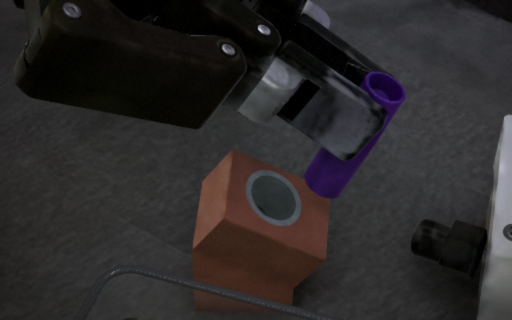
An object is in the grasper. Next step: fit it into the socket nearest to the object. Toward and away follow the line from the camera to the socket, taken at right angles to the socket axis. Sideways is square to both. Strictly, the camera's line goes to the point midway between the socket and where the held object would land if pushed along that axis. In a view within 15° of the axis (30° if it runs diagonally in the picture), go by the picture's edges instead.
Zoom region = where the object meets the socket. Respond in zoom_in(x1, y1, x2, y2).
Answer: zoom_in(200, 70, 450, 320)
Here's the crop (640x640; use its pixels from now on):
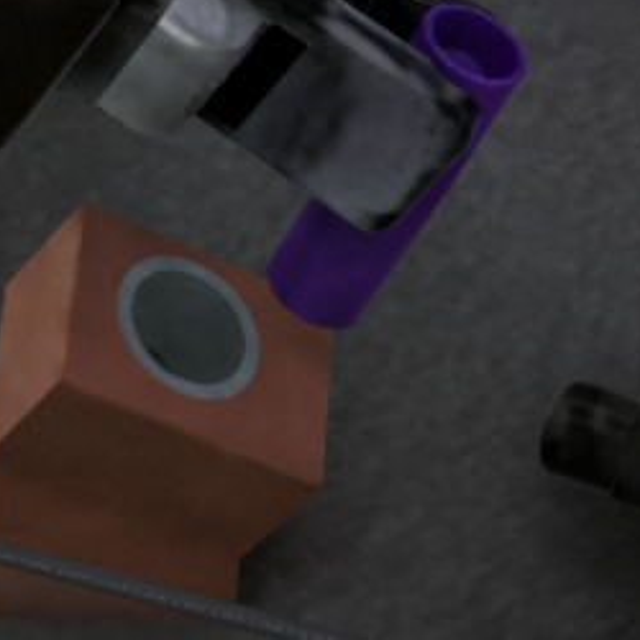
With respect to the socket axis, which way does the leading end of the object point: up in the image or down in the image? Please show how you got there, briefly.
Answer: Leading end at (315,288)
30 mm back along its center line: (420,127)
If it were straight, that would be at (446,164)
The difference has a component of 44.2 px up in the image
At about 8.24 px/mm, that's 44.2 / 8.24 = 5.4 mm
Its rear end leans asin(5.4 / 30) = 10° that way, so its leading end points down in the image
=> Down
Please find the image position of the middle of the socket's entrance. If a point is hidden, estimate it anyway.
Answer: (188,326)
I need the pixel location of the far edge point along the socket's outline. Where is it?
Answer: (222,295)
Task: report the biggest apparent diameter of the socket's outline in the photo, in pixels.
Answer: 132 px
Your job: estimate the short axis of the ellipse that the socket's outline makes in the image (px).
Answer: 94 px
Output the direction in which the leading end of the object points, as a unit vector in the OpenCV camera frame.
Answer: [-0.39, 0.66, 0.64]
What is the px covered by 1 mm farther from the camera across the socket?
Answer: 5.3
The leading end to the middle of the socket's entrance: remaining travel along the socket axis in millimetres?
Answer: 24.4 mm
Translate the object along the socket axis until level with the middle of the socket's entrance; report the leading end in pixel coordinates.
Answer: (218,378)
